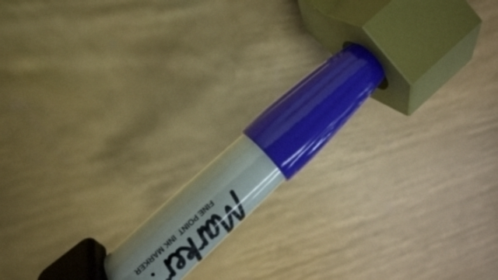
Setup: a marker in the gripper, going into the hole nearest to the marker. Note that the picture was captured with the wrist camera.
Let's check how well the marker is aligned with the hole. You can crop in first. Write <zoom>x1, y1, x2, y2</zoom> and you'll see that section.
<zoom>160, 0, 440, 280</zoom>
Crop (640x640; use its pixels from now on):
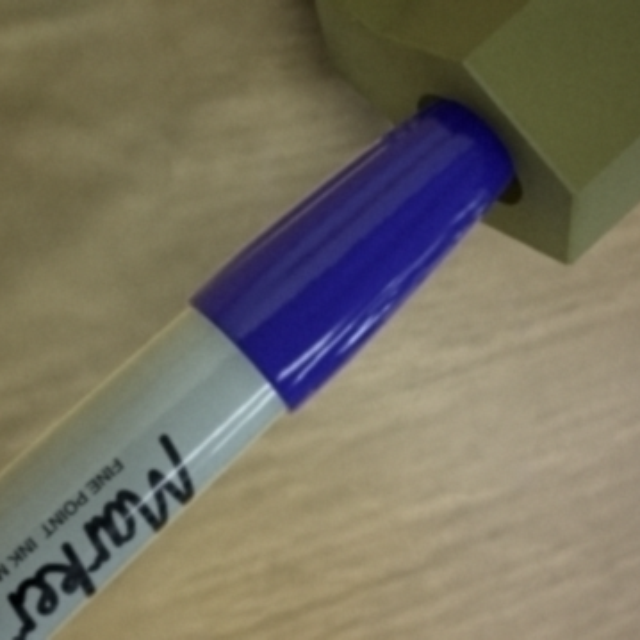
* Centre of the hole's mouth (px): (468, 150)
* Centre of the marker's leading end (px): (473, 140)
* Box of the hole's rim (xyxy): [417, 93, 522, 204]
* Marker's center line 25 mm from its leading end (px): (342, 261)
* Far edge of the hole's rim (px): (451, 165)
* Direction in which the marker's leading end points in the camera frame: [0.73, -0.67, 0.10]
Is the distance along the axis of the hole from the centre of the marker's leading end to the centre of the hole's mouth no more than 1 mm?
Yes
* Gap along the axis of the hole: 0.8 mm
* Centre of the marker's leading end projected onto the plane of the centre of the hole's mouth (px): (478, 136)
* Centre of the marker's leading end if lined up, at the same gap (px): (464, 153)
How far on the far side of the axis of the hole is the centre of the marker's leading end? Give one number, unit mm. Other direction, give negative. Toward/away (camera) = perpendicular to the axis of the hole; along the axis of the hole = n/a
-6.7
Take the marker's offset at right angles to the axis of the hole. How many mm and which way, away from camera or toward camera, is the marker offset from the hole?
6.7 mm toward the camera.
